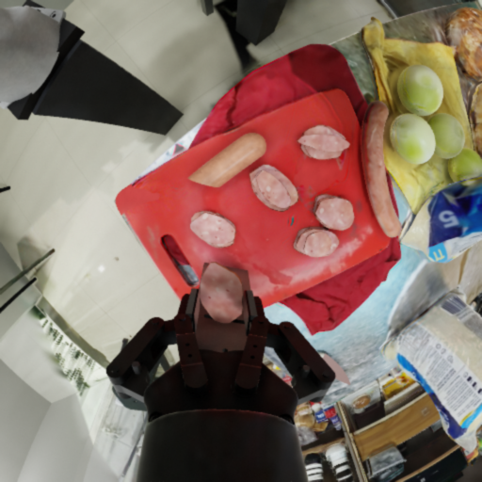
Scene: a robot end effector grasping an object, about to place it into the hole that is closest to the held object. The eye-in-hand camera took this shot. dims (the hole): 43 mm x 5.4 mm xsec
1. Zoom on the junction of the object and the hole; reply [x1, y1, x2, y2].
[150, 250, 270, 370]
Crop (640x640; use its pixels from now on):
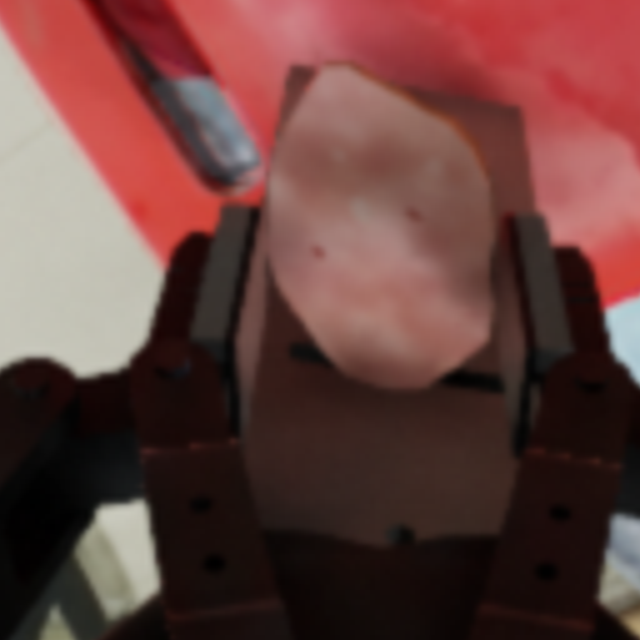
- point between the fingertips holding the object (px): x=382, y=273
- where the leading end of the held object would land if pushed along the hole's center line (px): x=382, y=401
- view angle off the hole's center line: 50°

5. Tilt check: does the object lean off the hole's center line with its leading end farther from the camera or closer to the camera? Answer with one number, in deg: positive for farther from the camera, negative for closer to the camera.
3

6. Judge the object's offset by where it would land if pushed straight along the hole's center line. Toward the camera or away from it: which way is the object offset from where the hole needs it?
Toward

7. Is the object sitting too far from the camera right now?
No

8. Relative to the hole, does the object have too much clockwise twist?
Yes.

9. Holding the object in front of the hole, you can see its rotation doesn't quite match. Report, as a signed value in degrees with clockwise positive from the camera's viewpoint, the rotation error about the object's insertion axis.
+18 degrees
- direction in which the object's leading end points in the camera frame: [0.00, 0.93, 0.38]
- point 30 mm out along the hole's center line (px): x=435, y=242
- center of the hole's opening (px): x=402, y=369
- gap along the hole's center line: 4 mm
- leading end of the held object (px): x=386, y=385

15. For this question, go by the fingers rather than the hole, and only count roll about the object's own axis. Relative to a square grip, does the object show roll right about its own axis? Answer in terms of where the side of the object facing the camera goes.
no
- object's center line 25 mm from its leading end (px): x=381, y=275
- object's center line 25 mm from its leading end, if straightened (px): x=414, y=276
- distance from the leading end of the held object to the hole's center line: 11 mm
